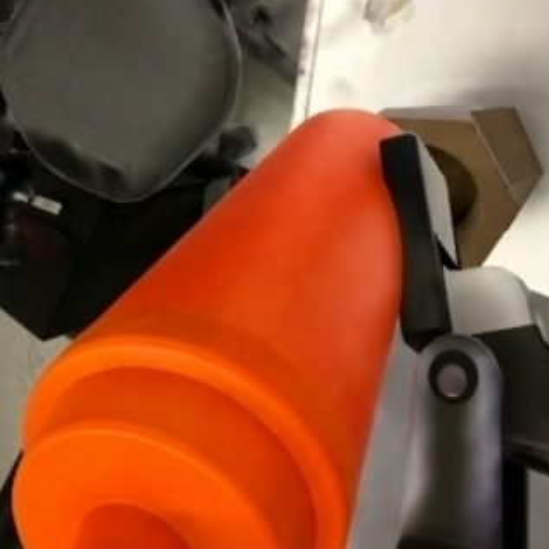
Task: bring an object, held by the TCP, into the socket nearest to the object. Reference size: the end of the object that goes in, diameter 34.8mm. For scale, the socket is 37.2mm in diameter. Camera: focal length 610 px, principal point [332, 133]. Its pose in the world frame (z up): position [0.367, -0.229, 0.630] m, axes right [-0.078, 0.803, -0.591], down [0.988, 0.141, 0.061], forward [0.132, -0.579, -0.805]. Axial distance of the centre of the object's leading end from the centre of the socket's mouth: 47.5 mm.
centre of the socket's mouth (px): [417, 204]
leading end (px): [350, 179]
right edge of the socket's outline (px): [480, 207]
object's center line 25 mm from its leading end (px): [324, 225]
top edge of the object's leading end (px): [348, 106]
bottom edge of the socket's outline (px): [416, 263]
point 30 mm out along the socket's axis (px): [409, 231]
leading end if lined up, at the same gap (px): [403, 251]
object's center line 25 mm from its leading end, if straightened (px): [328, 204]
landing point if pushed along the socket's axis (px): [377, 150]
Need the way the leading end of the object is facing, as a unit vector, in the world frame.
[-0.17, -0.40, -0.90]
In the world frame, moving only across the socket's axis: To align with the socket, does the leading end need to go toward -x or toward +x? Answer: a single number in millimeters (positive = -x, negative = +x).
-15.2
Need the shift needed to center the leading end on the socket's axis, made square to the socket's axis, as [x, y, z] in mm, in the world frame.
[15.2, 12.3, -5.6]
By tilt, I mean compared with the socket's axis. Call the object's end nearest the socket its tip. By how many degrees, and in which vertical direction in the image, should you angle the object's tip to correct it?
10° down
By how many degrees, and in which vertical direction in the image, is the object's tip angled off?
10° up
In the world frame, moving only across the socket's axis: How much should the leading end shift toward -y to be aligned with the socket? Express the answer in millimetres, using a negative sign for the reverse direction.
-12.3
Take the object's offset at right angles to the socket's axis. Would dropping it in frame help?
Yes
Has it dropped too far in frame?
No
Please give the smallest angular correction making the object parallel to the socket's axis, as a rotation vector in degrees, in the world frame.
[-1, -9, 4]
